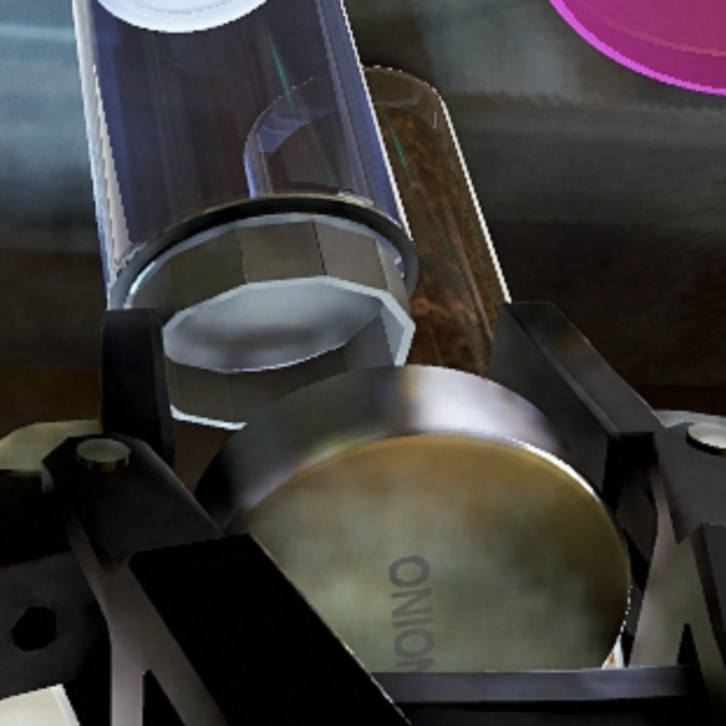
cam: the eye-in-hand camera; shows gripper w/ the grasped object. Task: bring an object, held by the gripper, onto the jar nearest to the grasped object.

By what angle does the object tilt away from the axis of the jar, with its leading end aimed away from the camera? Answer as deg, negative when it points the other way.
30
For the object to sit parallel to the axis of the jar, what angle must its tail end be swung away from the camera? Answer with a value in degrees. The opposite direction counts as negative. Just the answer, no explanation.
30
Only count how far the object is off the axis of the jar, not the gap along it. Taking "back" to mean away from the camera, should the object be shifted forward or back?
back
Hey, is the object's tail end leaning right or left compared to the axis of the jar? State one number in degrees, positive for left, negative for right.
-4
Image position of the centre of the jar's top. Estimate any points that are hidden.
[274, 359]
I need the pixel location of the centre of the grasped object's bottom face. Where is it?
[382, 542]
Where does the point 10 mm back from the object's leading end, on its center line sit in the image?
[405, 602]
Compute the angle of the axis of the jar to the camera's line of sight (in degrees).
59
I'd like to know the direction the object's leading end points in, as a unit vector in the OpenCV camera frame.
[-0.02, -0.43, 0.90]
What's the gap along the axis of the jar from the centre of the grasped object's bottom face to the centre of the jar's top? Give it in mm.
35.1 mm
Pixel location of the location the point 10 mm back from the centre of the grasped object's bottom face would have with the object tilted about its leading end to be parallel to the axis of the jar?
[403, 632]
